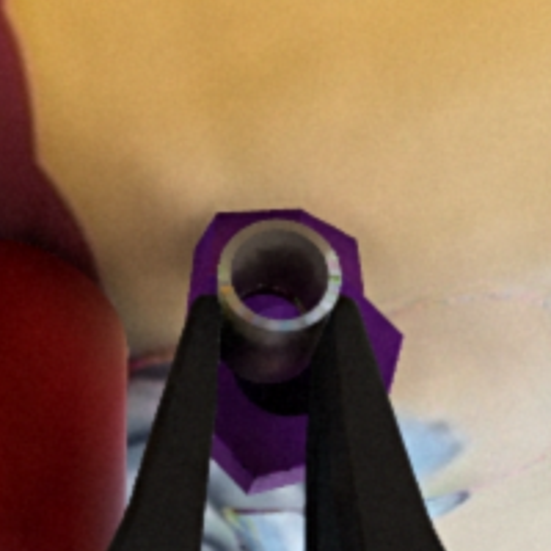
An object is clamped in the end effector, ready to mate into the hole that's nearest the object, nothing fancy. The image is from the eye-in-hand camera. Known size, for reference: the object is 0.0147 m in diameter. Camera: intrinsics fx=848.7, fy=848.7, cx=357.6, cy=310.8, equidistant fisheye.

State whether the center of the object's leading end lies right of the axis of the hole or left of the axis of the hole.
Left

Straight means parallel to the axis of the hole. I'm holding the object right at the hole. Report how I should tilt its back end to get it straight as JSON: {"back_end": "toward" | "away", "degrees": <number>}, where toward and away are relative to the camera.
{"back_end": "toward", "degrees": 4}

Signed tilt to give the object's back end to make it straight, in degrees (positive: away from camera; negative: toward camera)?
-4°
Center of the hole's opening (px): (289, 360)
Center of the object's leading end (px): (266, 334)
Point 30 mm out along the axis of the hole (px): (312, 293)
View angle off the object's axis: 22°
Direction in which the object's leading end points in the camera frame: [-0.18, 0.38, 0.91]
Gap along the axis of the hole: 10.5 mm
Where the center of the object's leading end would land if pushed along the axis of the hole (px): (261, 354)
